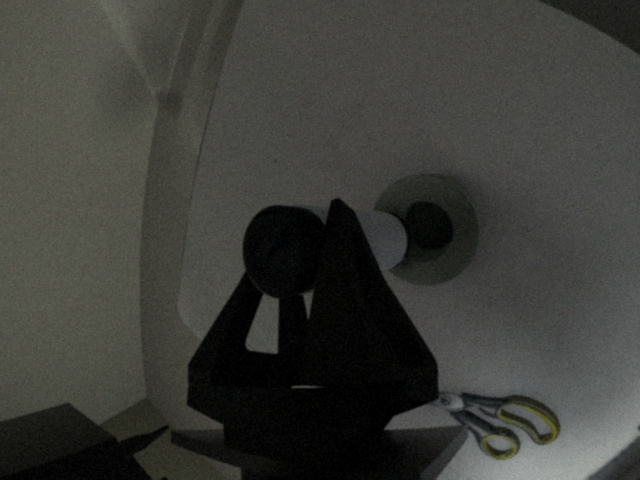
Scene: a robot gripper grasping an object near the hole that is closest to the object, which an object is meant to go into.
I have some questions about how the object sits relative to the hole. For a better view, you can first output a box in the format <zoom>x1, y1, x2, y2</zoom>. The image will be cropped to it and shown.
<zoom>180, 70, 510, 400</zoom>
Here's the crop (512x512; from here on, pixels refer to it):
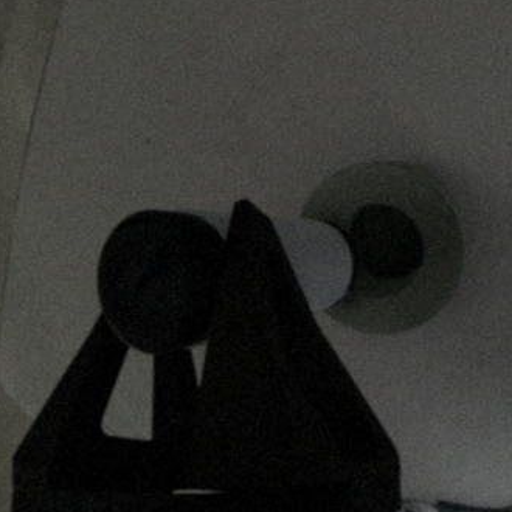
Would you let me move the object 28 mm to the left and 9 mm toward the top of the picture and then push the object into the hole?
No. That move goes the wrong way. Tilt the object's rear end 2 deg to the right and 10 deg toward the bottom of the picture, pivoting on its leading end. Move the object 28 mm to the right and 9 mm toward the top of the picture. Then guide it straight in.
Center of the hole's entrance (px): x=376, y=251
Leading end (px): x=316, y=265
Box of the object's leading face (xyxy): [276, 220, 359, 309]
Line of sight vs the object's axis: 20 deg
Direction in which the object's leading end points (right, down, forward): [0.53, -0.04, 0.85]
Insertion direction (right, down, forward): [0.50, -0.22, 0.84]
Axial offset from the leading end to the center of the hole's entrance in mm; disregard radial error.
Can't tell exactly from this far: about 0 to 11 mm. A closer look would help.
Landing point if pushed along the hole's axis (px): x=319, y=263
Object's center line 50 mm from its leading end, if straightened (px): x=275, y=293
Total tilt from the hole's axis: 10 deg
